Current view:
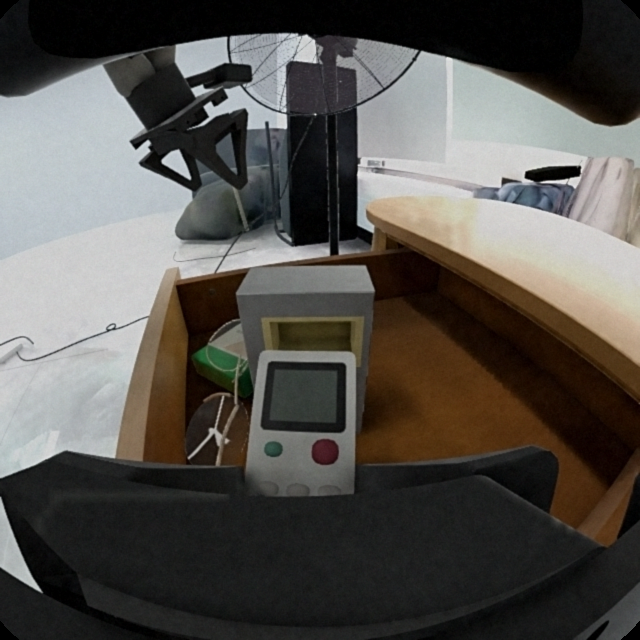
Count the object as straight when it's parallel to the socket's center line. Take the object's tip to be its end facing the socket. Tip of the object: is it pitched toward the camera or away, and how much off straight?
Toward, 27°
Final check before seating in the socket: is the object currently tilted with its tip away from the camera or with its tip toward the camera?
It is tilted with its tip 27° toward the camera.
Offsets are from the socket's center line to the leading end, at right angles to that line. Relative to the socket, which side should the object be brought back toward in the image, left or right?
Right
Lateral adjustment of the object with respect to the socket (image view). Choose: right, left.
Right
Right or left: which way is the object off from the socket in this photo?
It's off to the left.
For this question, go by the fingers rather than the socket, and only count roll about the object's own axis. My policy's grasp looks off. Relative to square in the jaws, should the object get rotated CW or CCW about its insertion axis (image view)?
CW
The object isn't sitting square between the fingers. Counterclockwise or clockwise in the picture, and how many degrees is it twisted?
Counterclockwise, 7°
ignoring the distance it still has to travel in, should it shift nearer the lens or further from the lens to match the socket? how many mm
further from the lens, 7.9 mm
